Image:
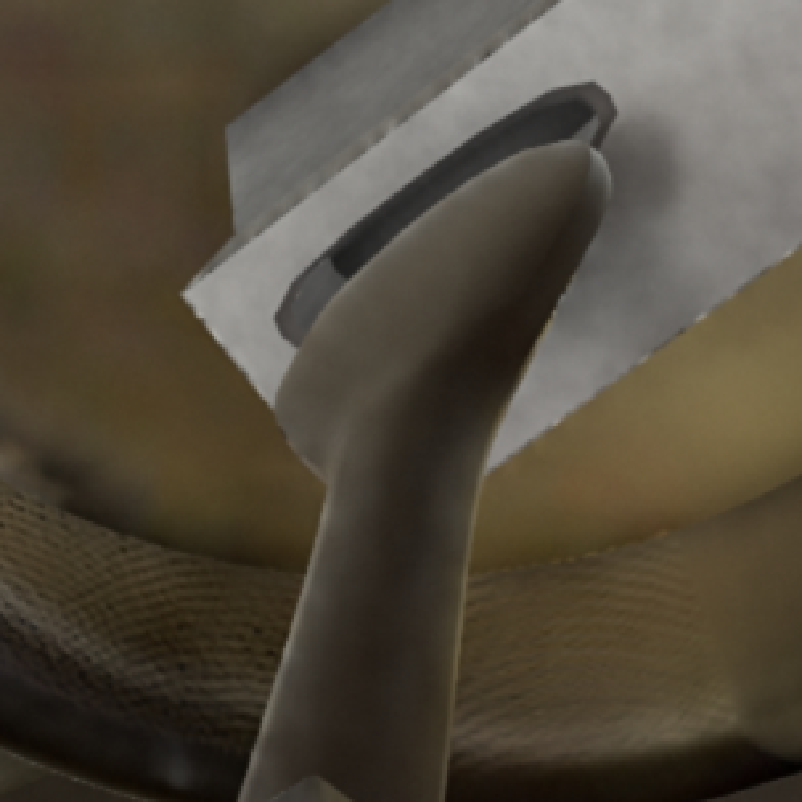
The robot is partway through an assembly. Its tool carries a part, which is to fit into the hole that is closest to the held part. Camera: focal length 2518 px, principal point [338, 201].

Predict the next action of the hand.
Tilt the part's tail end 2.2 deg to the left and 3.3 deg toward the top of the picture, pivoting on its leading end. Move the part 2.0 mm to the left and 1.3 mm toward the bottom of the picture. Then slide it straight in.
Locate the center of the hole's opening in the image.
[442, 217]
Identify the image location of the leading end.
[457, 213]
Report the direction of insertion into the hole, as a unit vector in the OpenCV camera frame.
[0.14, -0.18, 0.97]
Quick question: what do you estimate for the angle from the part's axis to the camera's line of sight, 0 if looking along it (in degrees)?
14.5 deg
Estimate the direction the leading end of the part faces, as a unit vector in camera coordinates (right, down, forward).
[0.10, -0.24, 0.97]
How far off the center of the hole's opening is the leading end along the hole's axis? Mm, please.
Unclear when looking along the axis: about 0 to 24 mm. A look from the side would settle it.
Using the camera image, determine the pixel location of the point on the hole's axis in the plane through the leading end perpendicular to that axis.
[438, 225]
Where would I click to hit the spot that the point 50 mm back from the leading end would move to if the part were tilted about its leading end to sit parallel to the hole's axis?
[401, 322]
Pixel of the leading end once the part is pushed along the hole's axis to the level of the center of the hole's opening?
[461, 206]
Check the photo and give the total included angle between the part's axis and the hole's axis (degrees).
4.0 deg
